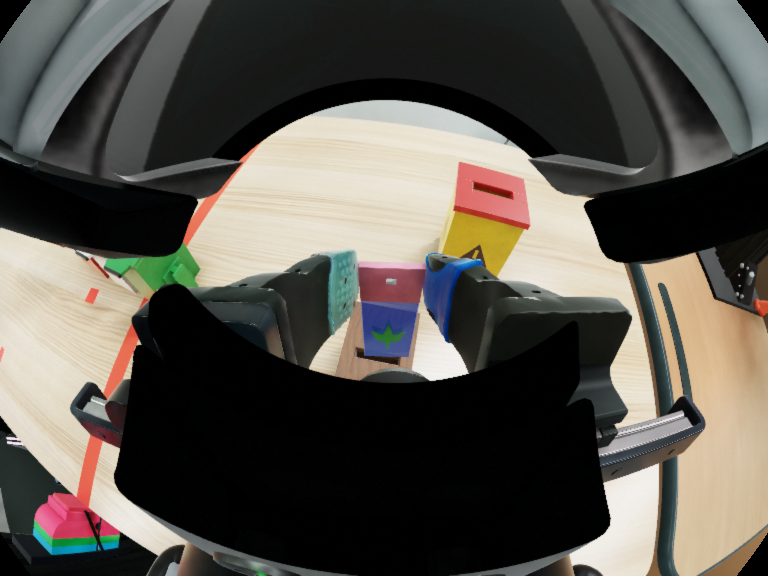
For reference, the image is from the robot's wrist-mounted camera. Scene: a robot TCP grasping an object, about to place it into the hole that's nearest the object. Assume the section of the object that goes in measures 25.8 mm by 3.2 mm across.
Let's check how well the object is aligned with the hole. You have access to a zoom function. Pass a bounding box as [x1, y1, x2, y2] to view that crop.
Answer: [260, 260, 450, 450]
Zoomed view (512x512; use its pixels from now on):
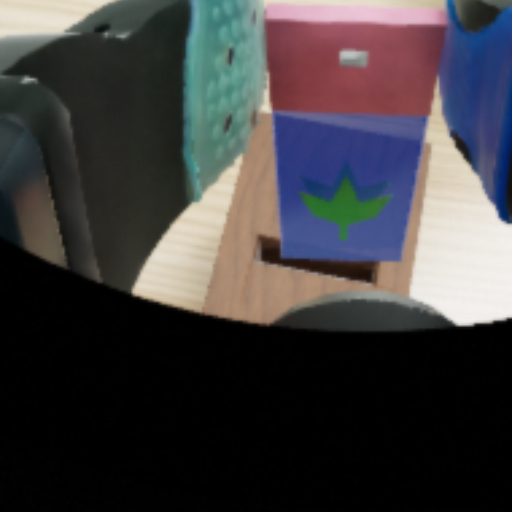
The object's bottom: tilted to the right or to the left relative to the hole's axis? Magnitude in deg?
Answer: 3 degrees right
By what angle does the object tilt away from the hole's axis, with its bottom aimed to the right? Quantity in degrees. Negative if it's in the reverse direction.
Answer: 3
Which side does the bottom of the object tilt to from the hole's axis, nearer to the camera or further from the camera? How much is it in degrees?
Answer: 6 degrees nearer
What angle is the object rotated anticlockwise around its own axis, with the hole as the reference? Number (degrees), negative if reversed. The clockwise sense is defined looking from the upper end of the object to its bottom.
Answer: 9
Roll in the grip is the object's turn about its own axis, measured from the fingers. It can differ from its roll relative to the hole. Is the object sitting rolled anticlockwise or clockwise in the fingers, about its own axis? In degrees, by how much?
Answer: 0 degrees
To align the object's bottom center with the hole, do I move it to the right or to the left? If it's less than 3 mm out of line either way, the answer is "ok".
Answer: Left
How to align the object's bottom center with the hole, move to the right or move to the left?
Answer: Left
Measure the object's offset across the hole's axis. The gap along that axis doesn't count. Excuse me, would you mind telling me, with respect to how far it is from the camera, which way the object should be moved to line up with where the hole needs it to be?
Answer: Farther from the camera
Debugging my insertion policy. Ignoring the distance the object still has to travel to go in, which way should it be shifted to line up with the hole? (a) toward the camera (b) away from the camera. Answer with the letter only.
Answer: b
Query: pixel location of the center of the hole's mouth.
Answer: [315, 260]
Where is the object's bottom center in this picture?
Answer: [341, 254]
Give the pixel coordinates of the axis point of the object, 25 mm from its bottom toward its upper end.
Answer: [345, 195]
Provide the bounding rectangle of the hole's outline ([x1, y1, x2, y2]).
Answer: [252, 236, 378, 285]
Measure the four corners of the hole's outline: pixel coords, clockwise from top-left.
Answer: [258, 236], [378, 259], [374, 285], [252, 260]
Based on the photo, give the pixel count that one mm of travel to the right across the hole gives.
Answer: 4.3
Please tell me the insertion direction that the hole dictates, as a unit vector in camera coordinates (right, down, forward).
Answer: [-0.06, 0.54, 0.84]
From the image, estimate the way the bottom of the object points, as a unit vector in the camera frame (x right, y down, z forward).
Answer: [-0.02, 0.62, 0.78]
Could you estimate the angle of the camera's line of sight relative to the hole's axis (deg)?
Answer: 20
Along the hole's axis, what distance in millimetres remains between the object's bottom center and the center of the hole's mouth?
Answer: 15.8 mm
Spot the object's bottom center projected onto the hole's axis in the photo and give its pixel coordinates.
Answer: [318, 236]
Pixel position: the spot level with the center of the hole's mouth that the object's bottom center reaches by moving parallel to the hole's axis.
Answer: [337, 277]
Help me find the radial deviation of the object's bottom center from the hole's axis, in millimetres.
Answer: 6.5
